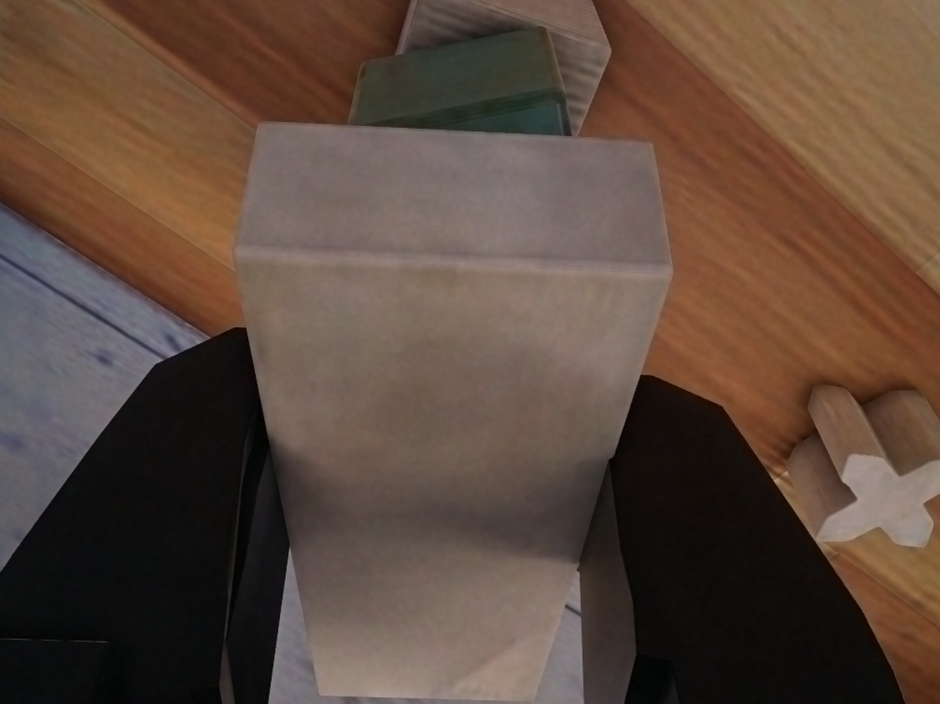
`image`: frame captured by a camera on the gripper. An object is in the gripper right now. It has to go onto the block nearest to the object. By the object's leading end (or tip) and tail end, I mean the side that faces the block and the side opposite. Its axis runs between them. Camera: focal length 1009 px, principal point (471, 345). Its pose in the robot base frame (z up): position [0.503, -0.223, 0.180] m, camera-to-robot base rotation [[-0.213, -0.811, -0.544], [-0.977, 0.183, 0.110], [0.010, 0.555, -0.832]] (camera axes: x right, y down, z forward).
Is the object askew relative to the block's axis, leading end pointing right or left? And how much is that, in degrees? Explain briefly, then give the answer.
Leading end at (439, 442)
10 mm back along its center line: (436, 524)
If it were straight, that would be at (437, 504)
The difference has a component of 1.6 px left
At about 9.72 px/mm, that's 1.6 / 9.72 = 0.2 mm
Its tail end leans asin(0.2 / 10) = 1° that way, so its leading end points right
So: Right, 1°
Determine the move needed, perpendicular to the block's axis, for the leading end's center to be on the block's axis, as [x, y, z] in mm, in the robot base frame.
[8.8, -6.4, 0.0]
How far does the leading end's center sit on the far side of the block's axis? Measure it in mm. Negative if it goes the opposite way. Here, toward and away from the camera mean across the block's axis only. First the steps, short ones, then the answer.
Leading end at (439, 442), block at (474, 216)
Gap along the axis ≈ 35.3 mm
Pushed straight on, it lands at (443, 281)
Its miss has a component of 64.8 px to the far side
Scale that way ≈ 6.48 px/mm
Offset = 64.8 / 6.48 = 10.0 mm
So: 10.0
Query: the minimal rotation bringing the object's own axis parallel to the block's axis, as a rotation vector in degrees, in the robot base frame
[5, 18, 0]
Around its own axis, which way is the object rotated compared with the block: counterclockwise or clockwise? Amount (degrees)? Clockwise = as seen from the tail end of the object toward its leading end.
Clockwise, 15°
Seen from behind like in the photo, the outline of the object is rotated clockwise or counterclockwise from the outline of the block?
clockwise
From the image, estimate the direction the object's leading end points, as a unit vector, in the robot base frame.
[0.32, -0.09, -0.94]
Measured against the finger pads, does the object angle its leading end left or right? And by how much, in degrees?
0°
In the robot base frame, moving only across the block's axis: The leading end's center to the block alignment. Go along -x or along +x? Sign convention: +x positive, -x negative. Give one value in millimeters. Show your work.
Move right ≈ 4.3 mm, along [-0.22, -0.98, 0.00]
Move to the far side ≈ -10.0 mm, along [-0.98, 0.22, 0.00]
x: 4.3 × -0.22 + -10.0 × -0.98 = 8.9 mm
So: 8.9
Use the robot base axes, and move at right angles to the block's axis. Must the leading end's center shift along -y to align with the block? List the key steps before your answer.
Move right ≈ 4.3 mm, along [-0.22, -0.98, 0.00]
Move to the far side ≈ -10.0 mm, along [-0.98, 0.22, 0.00]
y: 4.3 × -0.98 + -10.0 × 0.22 = -6.4 mm
So: Yes
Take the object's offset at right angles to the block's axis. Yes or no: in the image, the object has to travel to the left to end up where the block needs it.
No
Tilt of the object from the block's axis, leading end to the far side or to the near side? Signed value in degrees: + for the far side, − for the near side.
-19
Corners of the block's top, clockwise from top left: (338, 132), (567, 87), (598, 292), (395, 328)
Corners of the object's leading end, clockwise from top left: (258, 115), (654, 135), (531, 607), (327, 601)
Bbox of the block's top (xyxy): [338, 87, 598, 328]
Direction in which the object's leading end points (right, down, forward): [0.01, -0.80, 0.60]
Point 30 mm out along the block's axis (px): (478, 339)
